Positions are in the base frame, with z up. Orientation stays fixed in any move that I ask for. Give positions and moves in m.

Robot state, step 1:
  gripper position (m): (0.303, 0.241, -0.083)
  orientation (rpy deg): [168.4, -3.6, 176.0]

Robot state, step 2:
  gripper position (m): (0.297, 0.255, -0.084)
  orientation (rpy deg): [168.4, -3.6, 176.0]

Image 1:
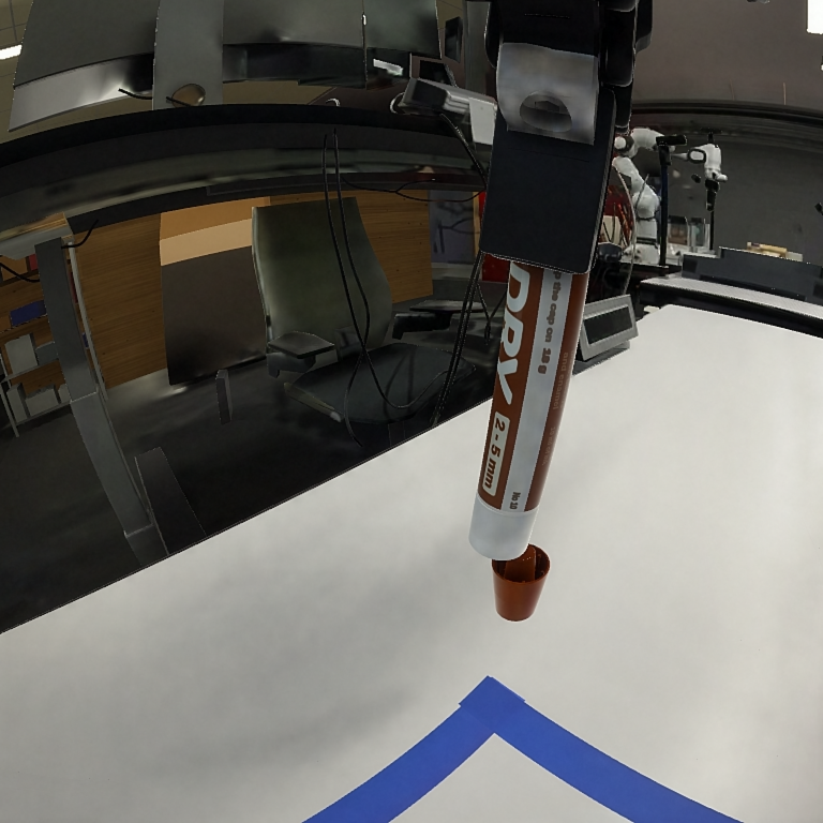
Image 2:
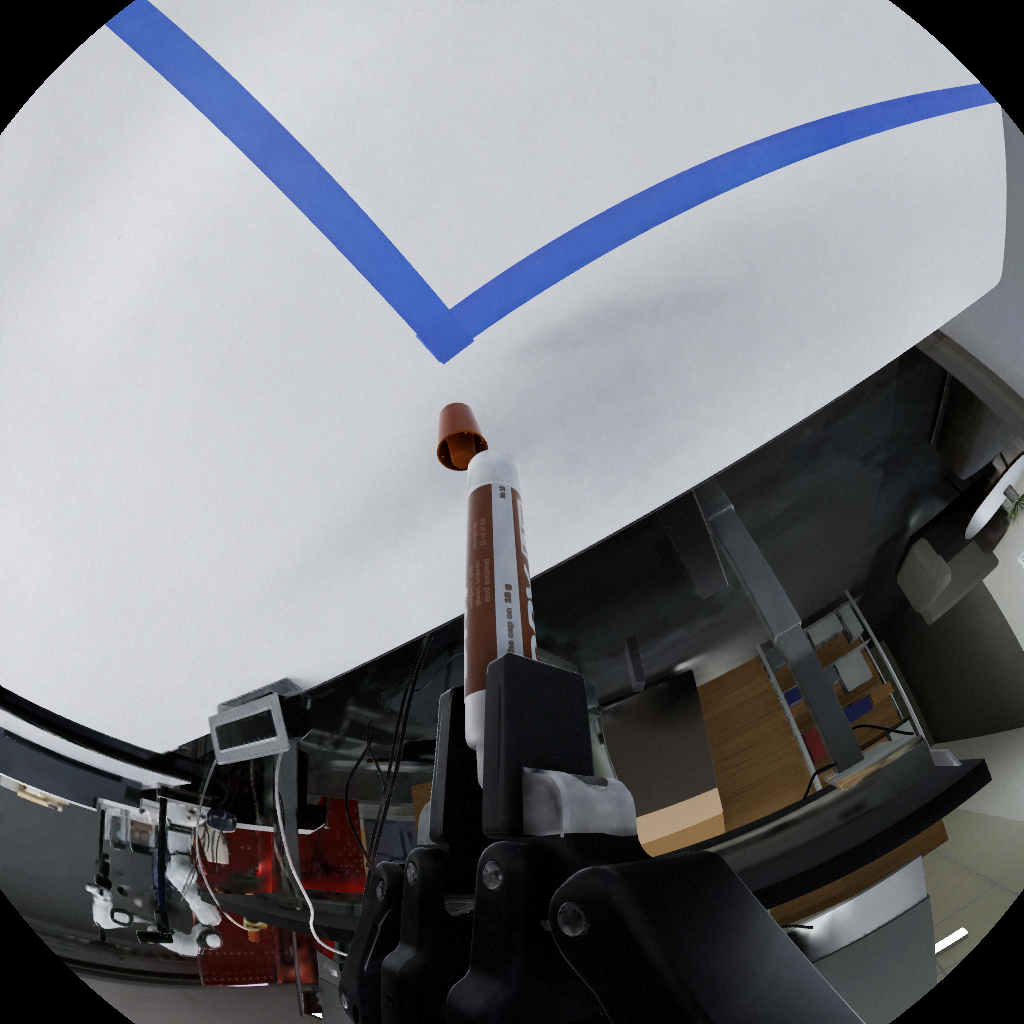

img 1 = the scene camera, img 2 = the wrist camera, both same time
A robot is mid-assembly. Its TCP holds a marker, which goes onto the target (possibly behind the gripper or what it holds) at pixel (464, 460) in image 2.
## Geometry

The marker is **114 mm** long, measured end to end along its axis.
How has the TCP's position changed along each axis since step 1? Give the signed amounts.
(-0.006, 0.014, -0.001)
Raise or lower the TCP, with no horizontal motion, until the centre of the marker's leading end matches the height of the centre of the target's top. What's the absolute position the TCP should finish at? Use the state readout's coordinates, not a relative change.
(0.297, 0.255, -0.093)
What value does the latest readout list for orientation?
[168.4, -3.6, 176.0]
